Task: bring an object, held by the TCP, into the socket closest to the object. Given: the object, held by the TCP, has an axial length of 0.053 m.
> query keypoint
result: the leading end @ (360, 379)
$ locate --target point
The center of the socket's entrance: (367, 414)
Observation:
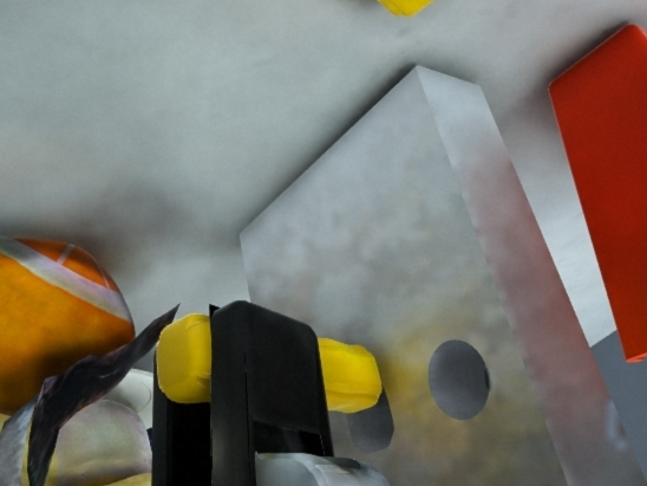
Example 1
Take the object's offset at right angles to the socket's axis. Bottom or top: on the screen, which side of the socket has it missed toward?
top
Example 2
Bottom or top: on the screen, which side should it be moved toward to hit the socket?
bottom
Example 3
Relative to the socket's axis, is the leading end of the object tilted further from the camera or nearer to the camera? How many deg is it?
Further, 15°
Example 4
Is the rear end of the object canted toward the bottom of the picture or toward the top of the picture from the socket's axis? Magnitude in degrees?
Up, 5°
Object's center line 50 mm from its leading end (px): (187, 356)
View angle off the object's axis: 35°
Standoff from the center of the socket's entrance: 1.8 mm
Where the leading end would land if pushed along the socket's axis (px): (366, 379)
